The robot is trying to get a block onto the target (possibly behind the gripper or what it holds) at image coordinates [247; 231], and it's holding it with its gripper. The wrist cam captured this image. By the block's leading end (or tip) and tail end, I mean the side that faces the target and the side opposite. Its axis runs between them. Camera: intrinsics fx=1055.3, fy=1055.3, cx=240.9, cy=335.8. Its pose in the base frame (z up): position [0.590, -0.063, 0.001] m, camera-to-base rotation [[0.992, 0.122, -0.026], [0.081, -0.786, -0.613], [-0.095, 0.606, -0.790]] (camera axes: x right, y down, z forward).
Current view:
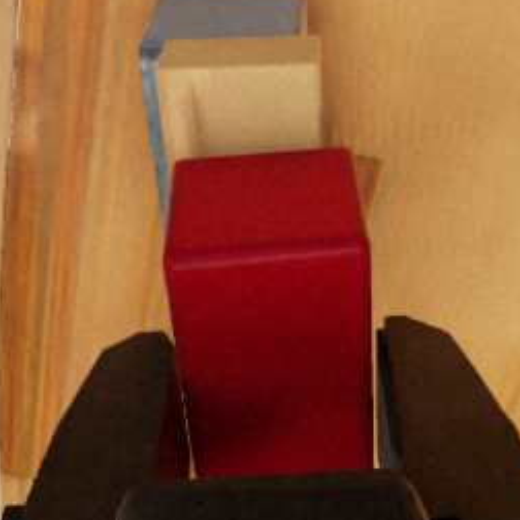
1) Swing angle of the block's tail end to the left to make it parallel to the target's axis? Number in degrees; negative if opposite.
5

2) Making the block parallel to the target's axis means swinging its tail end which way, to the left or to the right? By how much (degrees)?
left, 5 degrees

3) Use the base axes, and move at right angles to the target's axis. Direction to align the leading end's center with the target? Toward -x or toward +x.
-x

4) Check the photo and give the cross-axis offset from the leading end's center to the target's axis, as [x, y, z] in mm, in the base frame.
[-6.0, 12.9, 0.0]

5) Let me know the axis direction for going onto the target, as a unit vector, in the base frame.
[0.00, 0.00, -1.00]

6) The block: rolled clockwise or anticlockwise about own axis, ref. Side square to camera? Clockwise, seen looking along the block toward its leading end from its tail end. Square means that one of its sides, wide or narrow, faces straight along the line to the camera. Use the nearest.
anticlockwise

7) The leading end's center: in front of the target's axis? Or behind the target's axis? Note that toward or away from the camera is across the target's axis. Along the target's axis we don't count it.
behind

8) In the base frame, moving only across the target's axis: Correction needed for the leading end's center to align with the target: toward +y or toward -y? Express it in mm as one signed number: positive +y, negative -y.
12.9

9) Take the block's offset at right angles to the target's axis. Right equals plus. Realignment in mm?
-6.4 mm

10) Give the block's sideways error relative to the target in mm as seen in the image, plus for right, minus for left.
+6.4 mm

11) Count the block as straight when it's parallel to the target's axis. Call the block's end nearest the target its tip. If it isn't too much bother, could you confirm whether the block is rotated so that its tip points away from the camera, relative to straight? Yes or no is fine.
Yes

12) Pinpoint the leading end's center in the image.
x=274, y=303

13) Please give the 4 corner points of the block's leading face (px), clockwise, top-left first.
x=172, y=156, x=352, y=141, x=359, y=426, x=210, y=435

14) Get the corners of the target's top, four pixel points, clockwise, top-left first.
x=152, y=68, x=319, y=63, x=327, y=368, x=189, y=367

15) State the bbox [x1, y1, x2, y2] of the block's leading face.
[172, 141, 359, 435]

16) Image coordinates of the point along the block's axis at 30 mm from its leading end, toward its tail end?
x=279, y=414

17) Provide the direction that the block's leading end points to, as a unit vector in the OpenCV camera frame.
[0.00, -0.59, 0.81]

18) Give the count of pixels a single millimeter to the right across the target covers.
5.9

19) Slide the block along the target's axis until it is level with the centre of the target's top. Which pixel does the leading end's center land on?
x=275, y=297
